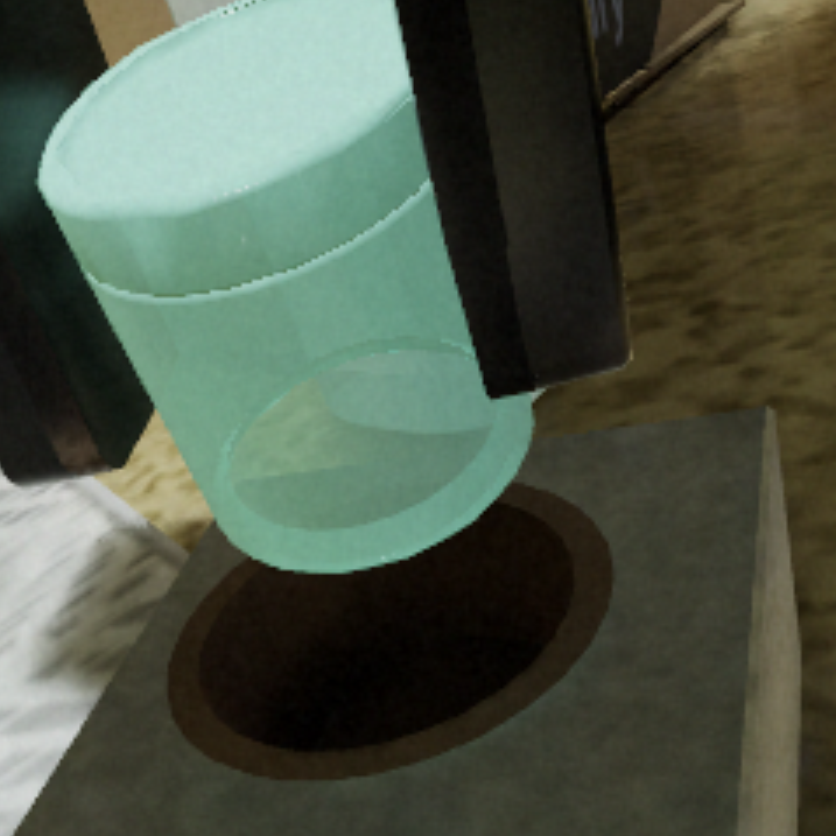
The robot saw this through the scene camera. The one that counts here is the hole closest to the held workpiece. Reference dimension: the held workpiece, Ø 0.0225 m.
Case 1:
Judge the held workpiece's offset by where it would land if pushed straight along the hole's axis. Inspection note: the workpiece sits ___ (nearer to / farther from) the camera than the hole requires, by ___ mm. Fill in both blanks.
Farther from, 2.0 mm

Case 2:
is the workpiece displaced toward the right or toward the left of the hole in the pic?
toward the right

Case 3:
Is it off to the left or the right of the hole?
right

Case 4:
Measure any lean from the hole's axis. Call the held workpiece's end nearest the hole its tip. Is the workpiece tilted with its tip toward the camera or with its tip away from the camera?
It's tilted 12.2° with its tip away from the camera.
